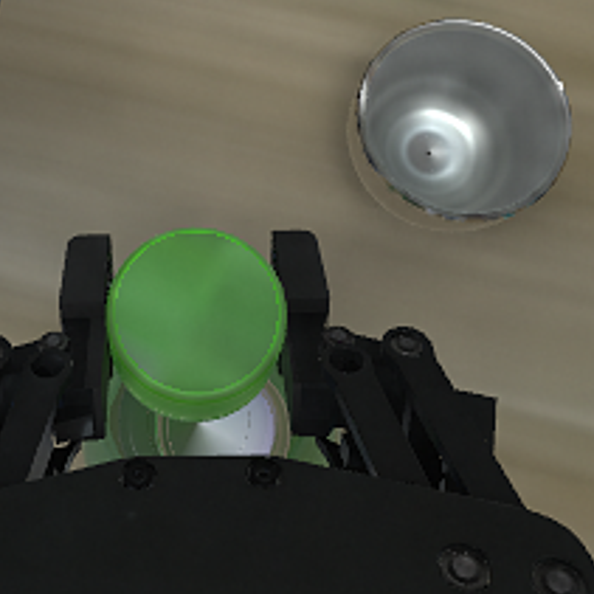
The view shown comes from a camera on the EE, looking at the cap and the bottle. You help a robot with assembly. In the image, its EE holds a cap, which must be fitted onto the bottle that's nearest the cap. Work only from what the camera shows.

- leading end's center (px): (193,335)
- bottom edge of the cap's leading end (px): (195,422)
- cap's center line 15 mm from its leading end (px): (193,312)
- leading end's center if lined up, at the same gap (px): (230,429)
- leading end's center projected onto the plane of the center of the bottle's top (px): (192,342)

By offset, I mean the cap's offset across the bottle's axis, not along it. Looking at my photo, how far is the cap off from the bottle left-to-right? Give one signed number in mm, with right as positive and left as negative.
-6 mm

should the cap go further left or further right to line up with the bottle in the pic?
further right

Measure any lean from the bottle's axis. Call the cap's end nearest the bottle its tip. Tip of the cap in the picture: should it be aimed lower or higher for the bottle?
higher

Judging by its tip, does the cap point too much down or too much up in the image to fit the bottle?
down

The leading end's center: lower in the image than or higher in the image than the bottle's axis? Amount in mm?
higher, 16 mm

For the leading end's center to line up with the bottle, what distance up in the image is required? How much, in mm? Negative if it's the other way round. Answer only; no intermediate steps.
-16
